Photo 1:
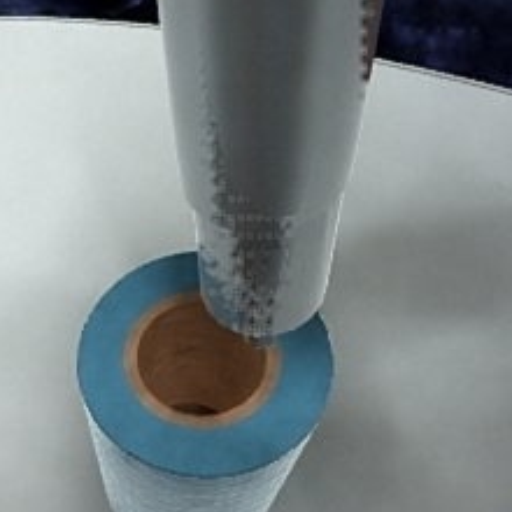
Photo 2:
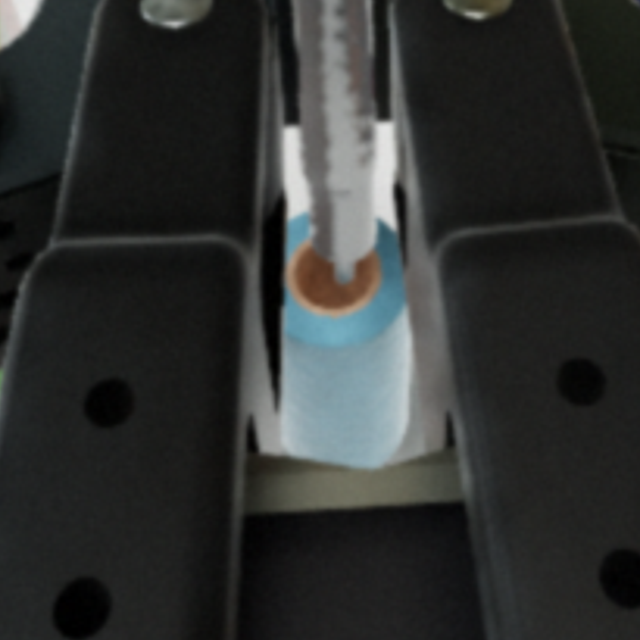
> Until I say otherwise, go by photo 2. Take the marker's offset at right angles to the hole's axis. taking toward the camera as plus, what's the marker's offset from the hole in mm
+4.6 mm
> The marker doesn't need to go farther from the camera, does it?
Yes, it does.
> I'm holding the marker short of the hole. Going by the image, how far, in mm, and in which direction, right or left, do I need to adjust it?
1.5 mm, left
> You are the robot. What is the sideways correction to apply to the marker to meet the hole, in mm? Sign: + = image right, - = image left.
-1.5 mm
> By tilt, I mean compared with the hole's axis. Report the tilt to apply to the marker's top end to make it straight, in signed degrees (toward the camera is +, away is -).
+6°
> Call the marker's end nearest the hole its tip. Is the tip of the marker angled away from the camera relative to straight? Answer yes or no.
no
